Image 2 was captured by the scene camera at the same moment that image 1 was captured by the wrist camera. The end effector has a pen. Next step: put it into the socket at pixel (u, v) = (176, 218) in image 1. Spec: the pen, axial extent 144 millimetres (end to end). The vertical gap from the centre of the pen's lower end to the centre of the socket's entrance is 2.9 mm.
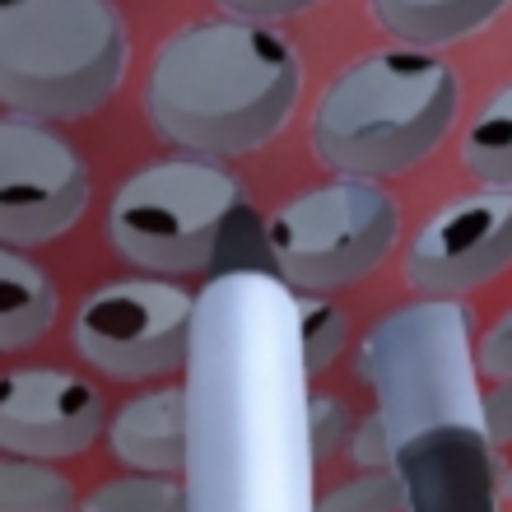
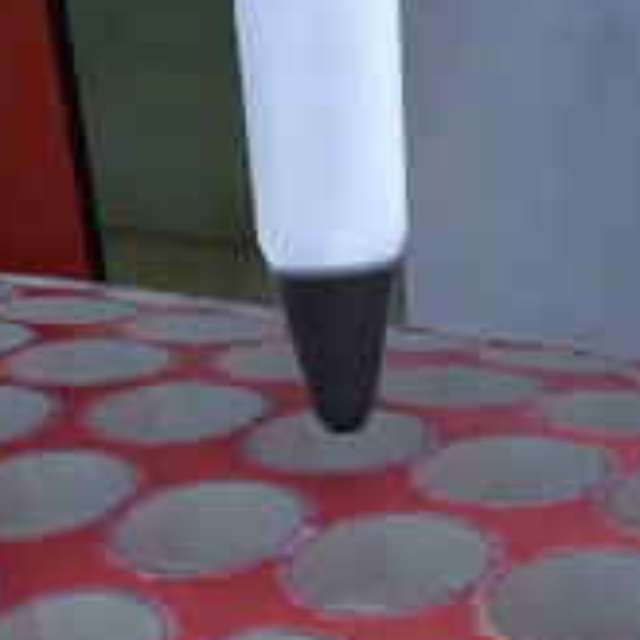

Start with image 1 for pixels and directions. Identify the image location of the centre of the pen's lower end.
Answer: (241, 214)
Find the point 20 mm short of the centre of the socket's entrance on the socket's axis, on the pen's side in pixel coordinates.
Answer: (200, 371)
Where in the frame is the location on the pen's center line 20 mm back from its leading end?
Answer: (245, 376)
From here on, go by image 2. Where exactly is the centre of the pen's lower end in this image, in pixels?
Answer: (345, 429)
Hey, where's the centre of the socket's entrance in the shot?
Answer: (337, 439)
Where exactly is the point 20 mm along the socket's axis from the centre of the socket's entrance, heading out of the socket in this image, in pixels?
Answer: (318, 165)
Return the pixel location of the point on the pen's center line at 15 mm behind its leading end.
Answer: (330, 212)
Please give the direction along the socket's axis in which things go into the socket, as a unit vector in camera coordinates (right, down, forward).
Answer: [0.08, 0.91, 0.40]
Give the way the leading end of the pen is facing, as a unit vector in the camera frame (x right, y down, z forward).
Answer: [0.08, 0.95, 0.30]
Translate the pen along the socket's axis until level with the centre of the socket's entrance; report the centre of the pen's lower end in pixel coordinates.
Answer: (348, 468)
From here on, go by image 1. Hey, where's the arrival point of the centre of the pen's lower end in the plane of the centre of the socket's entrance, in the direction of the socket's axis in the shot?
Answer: (237, 193)
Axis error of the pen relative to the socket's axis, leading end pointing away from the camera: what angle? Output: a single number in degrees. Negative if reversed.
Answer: -1
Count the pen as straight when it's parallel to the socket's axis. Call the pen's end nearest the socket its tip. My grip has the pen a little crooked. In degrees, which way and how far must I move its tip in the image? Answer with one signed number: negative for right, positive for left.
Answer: 6°
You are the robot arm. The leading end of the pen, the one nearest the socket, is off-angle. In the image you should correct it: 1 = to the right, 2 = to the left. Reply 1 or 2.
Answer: 2
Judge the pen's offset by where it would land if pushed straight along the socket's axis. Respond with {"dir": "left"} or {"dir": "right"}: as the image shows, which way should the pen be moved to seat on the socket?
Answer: {"dir": "left"}
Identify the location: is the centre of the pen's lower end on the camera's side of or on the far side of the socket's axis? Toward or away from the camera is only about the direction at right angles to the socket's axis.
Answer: camera's side
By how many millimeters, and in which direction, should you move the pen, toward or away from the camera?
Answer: 1.6 mm away from the camera
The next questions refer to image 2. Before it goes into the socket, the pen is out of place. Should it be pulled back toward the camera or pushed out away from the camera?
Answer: Pushed out
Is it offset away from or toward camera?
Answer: Toward
